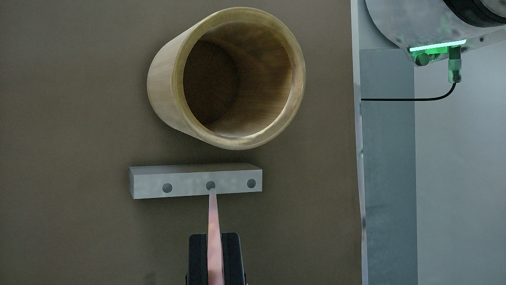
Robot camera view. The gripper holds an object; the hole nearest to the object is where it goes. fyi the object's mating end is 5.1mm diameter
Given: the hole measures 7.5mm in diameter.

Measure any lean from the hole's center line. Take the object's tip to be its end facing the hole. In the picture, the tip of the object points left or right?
right
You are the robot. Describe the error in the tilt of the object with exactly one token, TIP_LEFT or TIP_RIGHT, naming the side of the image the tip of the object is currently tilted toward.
TIP_RIGHT
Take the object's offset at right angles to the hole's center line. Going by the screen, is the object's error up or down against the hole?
The error is down on the screen.
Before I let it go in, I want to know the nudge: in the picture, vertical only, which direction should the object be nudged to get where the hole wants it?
Up
